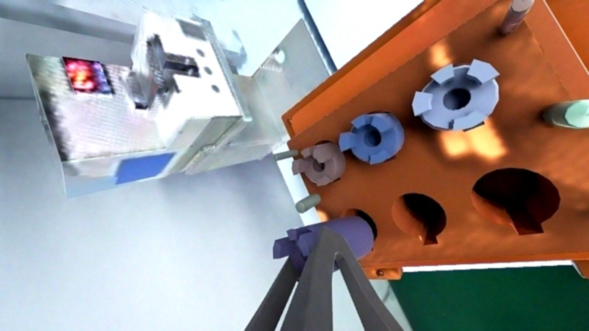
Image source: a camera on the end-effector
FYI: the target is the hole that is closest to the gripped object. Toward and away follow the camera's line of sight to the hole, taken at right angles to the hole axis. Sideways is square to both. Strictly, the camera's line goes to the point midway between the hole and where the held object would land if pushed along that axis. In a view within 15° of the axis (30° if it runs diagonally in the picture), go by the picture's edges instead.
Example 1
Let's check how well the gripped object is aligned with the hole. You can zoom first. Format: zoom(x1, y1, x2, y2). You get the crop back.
zoom(210, 121, 420, 331)
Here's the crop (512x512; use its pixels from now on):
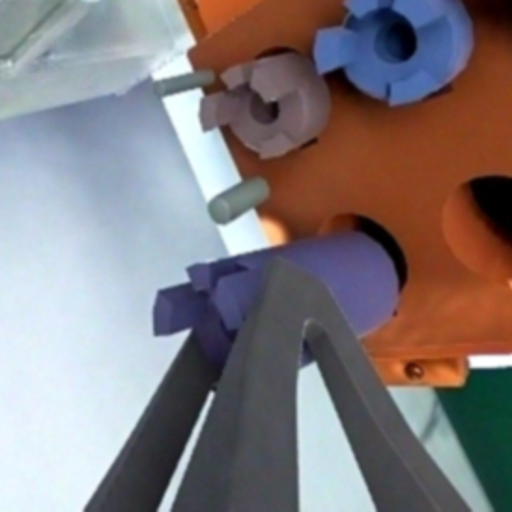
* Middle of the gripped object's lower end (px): (353, 277)
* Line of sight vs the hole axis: 35°
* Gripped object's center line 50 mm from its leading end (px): (237, 320)
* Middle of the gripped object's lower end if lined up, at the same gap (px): (352, 276)
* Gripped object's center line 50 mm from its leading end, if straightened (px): (262, 383)
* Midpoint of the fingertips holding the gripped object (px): (257, 297)
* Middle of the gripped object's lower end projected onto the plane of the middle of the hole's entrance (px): (362, 267)
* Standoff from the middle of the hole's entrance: 7.0 mm
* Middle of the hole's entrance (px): (361, 265)
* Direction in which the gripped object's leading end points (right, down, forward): [0.72, 0.04, 0.69]

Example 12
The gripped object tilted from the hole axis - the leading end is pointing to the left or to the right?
Right

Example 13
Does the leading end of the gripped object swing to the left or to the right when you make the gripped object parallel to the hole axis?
Left

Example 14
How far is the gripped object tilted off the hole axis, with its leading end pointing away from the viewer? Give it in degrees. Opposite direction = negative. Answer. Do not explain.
7

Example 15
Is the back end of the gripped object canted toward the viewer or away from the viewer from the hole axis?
Toward
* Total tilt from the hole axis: 16°
